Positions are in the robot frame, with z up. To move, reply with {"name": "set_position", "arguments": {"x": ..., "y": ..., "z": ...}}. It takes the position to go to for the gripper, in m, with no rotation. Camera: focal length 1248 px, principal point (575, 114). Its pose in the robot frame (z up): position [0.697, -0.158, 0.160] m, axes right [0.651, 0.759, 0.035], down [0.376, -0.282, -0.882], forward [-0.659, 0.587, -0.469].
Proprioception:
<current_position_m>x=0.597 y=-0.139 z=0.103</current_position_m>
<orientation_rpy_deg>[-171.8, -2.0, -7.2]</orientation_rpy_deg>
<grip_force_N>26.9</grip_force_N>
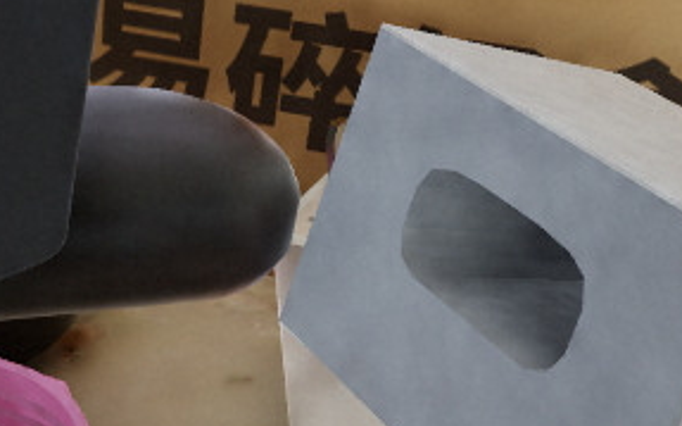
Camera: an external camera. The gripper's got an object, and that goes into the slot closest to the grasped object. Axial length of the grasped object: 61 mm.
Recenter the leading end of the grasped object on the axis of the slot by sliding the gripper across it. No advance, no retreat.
{"name": "set_position", "arguments": {"x": 0.599, "y": -0.142, "z": 0.097}}
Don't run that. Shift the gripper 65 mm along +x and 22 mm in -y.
{"name": "set_position", "arguments": {"x": 0.662, "y": -0.161, "z": 0.103}}
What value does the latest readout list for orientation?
[-171.8, -2.0, -7.2]
